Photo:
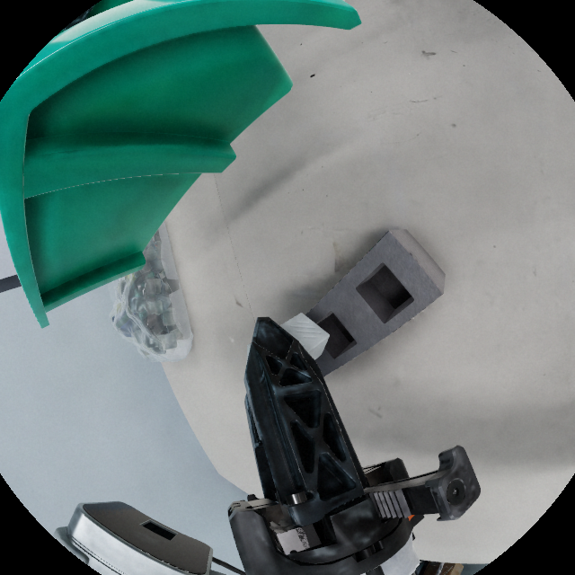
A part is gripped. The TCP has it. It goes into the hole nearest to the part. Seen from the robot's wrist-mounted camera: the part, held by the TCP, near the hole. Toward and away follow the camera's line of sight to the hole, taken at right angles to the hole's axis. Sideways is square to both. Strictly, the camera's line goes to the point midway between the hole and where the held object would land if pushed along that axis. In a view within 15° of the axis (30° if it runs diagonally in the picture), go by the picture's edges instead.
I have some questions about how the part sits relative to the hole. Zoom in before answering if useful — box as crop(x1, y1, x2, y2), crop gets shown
crop(270, 250, 390, 370)
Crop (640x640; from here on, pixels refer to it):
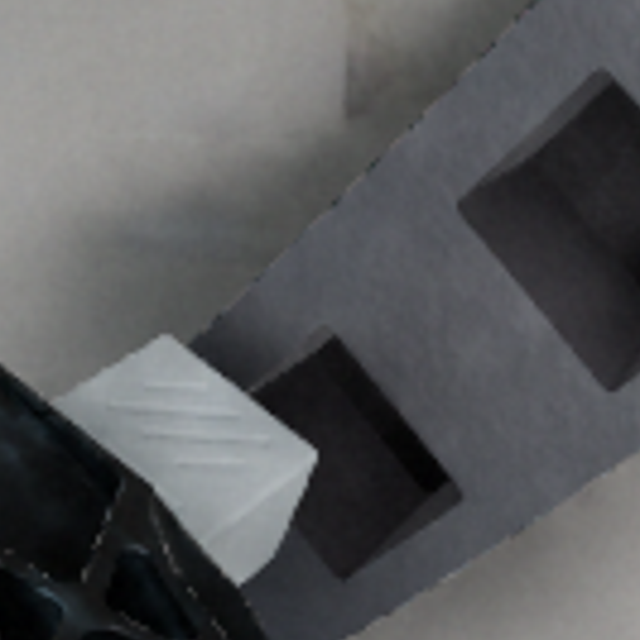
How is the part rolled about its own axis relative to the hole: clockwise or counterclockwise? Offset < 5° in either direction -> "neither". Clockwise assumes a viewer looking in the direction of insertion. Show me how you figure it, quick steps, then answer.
Across its leading end, its midline runs from [150, 388] to [298, 507]
Matched to the hole, that would run from [161, 368] to [284, 525]
So it's rolled about 20° counterclockwise
Answer: Counterclockwise
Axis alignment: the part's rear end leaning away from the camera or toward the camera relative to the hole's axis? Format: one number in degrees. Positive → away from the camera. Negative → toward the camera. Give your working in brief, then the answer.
Leading end at [222, 446]
10 mm back along its center line: [152, 496]
If it were straight, that would be at [162, 487]
The difference has a component of 14.8 px away from the camera
At about 7.81 px/mm, that's 14.8 / 7.81 = 1.9 mm
Its rear end leans asin(1.9 / 10) = 11° that way, so its leading end points toward the camera
Answer: 11
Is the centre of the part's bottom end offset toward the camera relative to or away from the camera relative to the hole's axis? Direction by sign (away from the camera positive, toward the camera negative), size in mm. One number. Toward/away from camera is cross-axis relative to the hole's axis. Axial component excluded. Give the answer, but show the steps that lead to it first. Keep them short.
Leading end at [222, 446], hole at [333, 458]
Gap along the axis ≈ 4.0 mm
Pushed straight in, it lands at [244, 431]
Its miss has a component of 54.7 px away from the camera
Scale that way ≈ 8.07 px/mm
Offset = 54.7 / 8.07 = 6.8 mm
Answer: 6.8
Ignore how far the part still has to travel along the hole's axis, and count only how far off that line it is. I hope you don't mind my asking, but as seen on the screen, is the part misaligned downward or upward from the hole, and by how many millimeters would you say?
Upward, 7.4 mm
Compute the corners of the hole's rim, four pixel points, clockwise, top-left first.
[211, 420], [325, 321], [467, 498], [340, 583]
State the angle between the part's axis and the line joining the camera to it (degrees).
52°
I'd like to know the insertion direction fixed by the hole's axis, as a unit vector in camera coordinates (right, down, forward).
[0.62, -0.23, 0.75]
